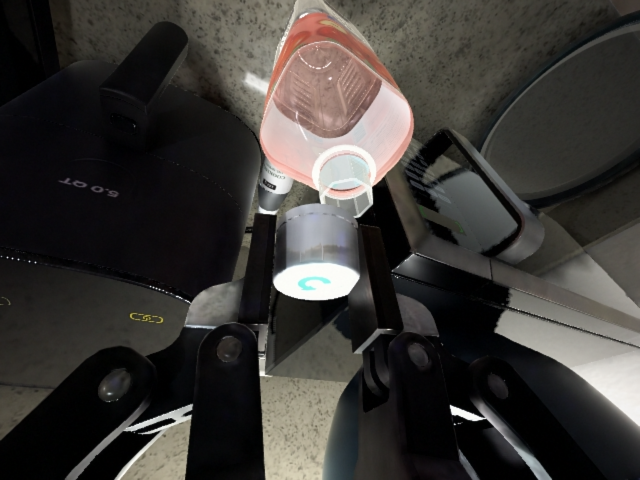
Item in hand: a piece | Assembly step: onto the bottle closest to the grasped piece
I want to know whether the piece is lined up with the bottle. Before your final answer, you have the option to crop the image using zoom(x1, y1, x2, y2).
zoom(190, 90, 420, 320)
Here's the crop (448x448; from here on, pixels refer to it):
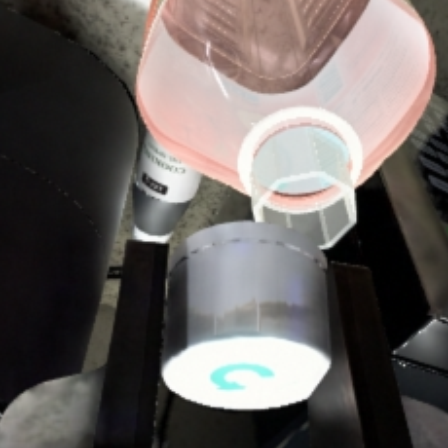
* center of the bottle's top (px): [304, 215]
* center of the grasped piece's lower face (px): [248, 272]
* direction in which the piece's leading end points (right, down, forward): [-0.01, -0.83, 0.56]
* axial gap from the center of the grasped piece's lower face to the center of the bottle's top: 22.2 mm
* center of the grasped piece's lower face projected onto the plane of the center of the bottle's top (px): [244, 201]
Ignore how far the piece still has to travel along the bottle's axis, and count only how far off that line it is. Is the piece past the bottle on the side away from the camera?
No
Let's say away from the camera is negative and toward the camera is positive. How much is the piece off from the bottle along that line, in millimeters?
+6.3 mm
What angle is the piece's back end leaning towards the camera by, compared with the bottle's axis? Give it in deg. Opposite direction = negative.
-7
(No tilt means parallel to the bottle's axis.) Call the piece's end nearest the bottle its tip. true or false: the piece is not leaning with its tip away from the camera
true
